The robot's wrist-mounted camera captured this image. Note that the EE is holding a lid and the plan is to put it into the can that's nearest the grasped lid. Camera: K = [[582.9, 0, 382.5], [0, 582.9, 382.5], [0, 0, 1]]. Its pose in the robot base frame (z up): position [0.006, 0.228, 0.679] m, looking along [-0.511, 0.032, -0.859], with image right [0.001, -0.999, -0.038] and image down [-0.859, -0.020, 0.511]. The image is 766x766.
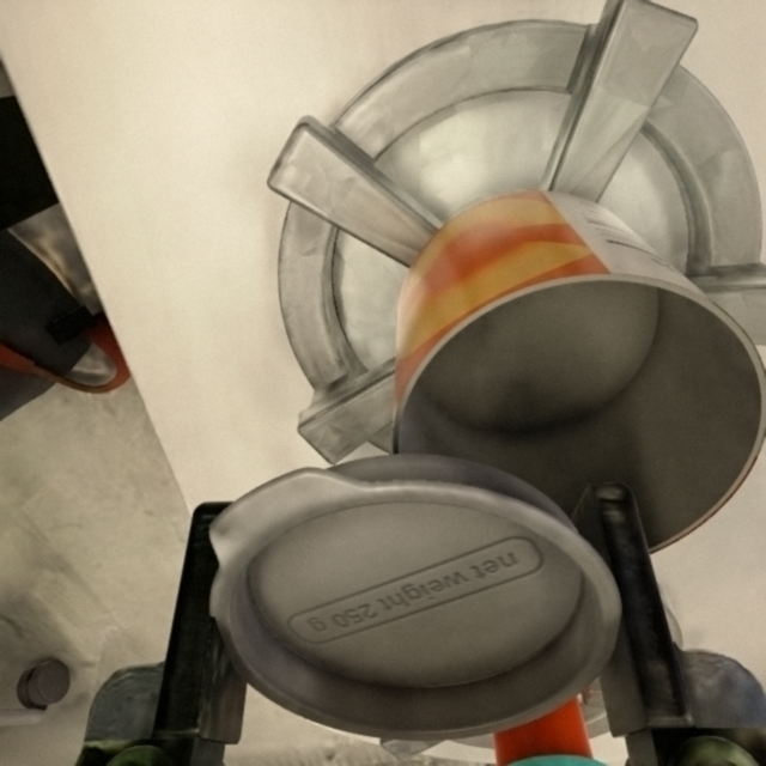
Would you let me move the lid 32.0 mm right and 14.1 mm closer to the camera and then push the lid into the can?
Yes. It's already straight, so go ahead.

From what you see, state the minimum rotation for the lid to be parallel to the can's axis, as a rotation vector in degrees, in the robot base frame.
[0, 2, 0]

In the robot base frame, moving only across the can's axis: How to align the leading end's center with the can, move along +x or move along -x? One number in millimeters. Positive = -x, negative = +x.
-20.9

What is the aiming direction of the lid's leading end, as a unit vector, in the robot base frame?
[0.03, -0.01, -1.00]

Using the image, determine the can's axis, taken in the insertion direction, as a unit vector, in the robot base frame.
[0.00, 0.00, -1.00]

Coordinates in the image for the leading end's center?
[412, 587]

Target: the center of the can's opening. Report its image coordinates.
[573, 446]

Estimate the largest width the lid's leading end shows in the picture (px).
347 px

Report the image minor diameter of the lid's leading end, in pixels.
230 px

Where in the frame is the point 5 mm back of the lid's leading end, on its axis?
[412, 612]

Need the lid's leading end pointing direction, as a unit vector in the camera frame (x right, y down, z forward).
[0.04, -0.54, 0.84]

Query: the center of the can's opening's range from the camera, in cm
10.9 cm

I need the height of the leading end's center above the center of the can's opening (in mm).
14.4 mm

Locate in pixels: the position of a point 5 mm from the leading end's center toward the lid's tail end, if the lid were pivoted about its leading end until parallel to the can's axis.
[412, 611]

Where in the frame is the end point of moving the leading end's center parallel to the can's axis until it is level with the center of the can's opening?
[411, 528]

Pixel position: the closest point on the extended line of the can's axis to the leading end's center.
[596, 502]

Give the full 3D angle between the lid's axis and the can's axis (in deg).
2°
